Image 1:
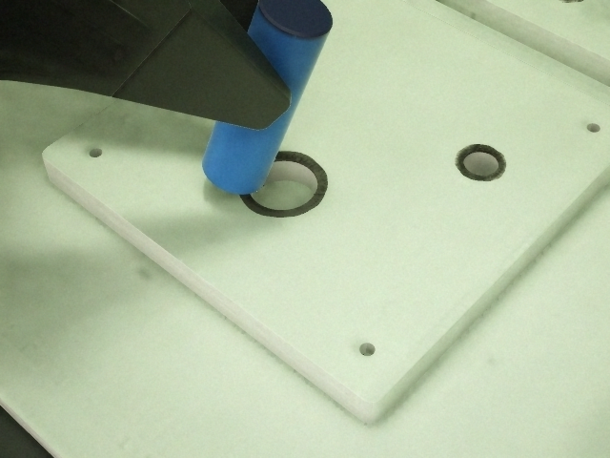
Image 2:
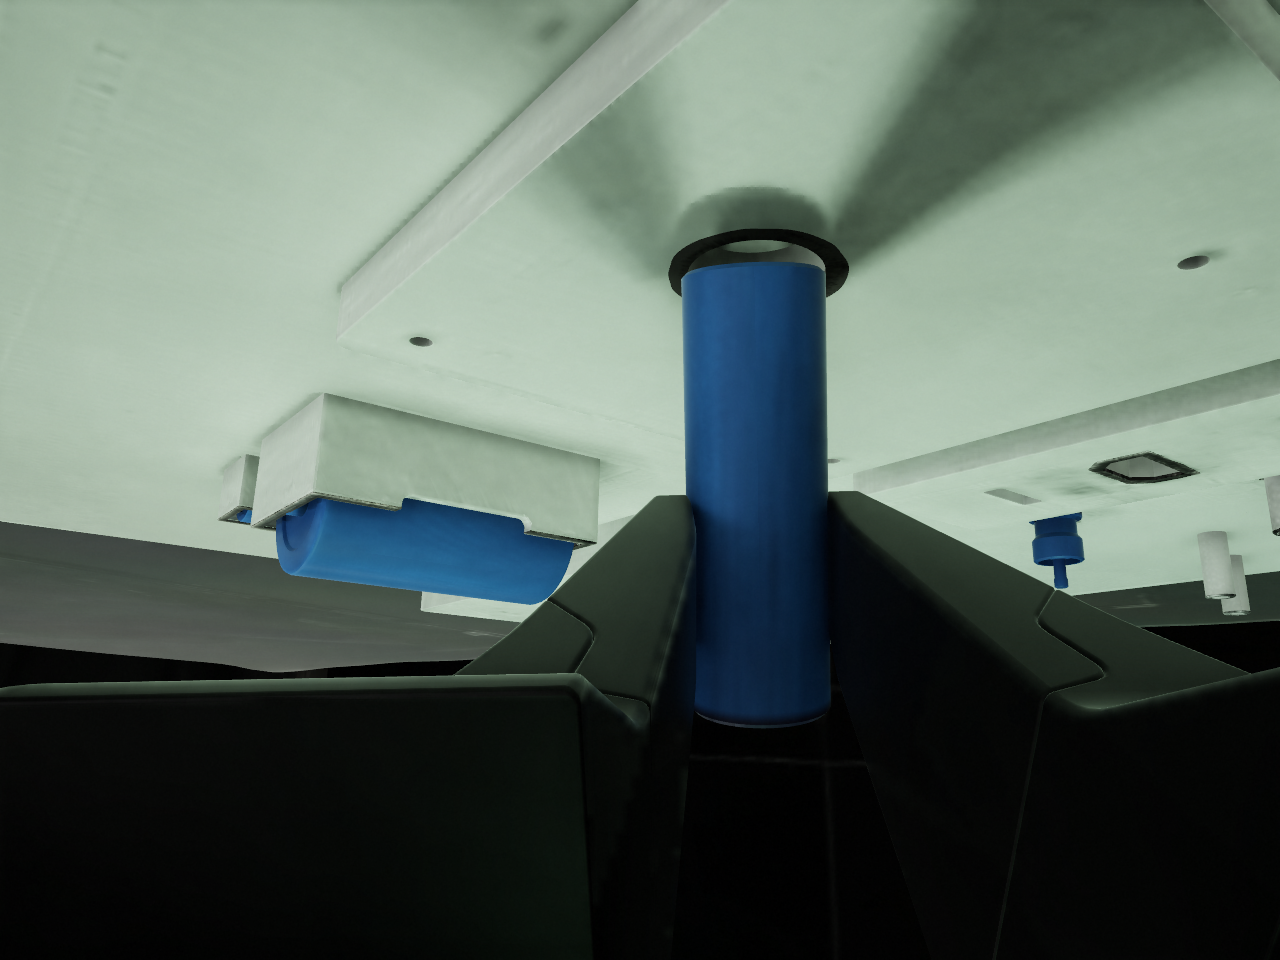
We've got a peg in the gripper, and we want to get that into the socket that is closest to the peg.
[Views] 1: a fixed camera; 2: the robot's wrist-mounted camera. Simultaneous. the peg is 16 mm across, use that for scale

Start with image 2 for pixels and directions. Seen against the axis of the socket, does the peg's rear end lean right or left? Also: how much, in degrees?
Right, 0.2°
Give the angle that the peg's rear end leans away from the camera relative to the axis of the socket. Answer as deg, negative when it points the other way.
19.7
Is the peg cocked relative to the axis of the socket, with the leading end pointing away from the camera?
No
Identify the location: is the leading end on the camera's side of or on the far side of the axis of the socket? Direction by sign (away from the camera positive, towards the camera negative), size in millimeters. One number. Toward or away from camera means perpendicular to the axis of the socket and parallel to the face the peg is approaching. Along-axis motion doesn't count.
-12
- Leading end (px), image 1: [233, 170]
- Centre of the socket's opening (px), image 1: [282, 183]
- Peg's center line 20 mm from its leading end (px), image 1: [257, 111]
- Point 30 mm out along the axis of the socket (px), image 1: [277, 91]
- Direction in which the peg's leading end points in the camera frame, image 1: [-0.31, 0.63, 0.71]
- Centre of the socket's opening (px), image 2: [755, 275]
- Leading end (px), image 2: [752, 272]
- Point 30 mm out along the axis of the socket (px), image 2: [758, 508]
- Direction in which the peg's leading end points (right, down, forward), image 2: [-0.02, -1.00, -0.06]
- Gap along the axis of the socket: 6 mm
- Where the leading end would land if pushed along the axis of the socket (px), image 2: [752, 226]
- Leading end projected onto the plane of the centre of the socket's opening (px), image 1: [235, 187]
